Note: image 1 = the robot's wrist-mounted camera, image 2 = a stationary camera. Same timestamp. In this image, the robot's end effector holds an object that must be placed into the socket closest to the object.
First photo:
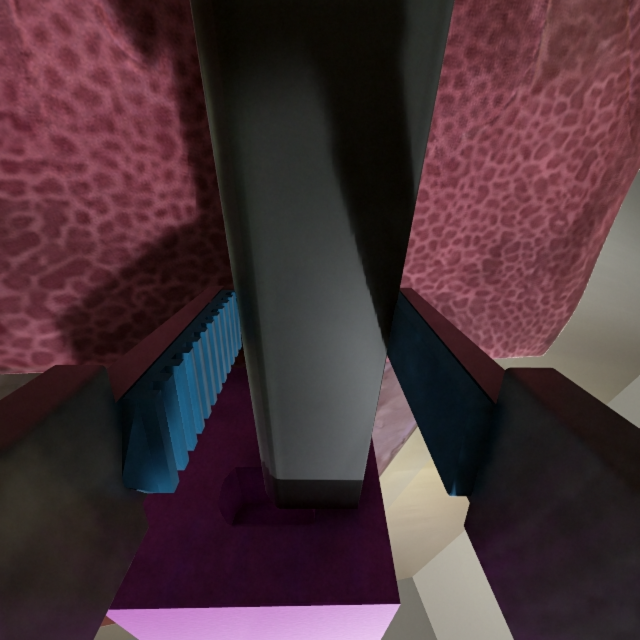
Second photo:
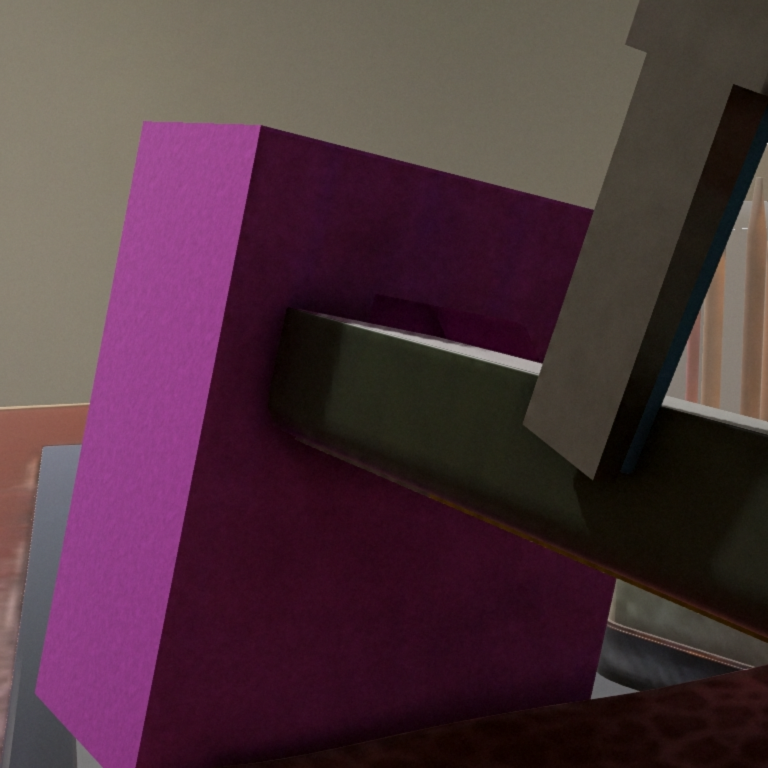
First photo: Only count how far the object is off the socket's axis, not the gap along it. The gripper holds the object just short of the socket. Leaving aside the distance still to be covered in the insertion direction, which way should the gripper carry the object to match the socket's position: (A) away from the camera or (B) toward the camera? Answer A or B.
B
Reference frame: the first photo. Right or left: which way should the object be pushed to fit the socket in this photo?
It should be pushed to the left.
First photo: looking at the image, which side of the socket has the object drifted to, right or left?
right
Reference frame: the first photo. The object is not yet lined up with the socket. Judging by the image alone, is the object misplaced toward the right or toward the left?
Toward the right
